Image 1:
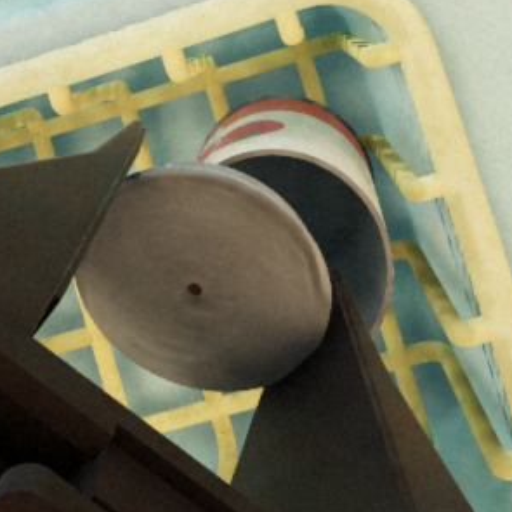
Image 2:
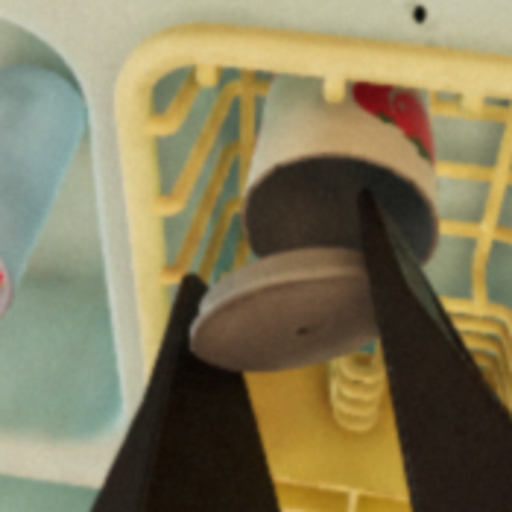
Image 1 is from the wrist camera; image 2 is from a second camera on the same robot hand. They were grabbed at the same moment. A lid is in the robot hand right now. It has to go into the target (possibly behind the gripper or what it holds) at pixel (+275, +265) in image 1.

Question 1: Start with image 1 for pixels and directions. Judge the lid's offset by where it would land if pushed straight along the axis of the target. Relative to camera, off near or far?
Near
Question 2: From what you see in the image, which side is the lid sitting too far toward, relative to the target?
The left
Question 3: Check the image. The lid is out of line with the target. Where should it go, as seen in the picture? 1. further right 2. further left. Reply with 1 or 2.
1
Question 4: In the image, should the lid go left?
No
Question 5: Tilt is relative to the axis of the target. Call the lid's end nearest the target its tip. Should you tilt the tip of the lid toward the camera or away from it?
away
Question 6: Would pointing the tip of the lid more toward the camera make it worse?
Yes
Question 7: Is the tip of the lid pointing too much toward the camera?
Yes
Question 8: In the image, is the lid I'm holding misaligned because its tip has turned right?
Yes
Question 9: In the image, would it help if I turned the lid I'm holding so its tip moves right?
No
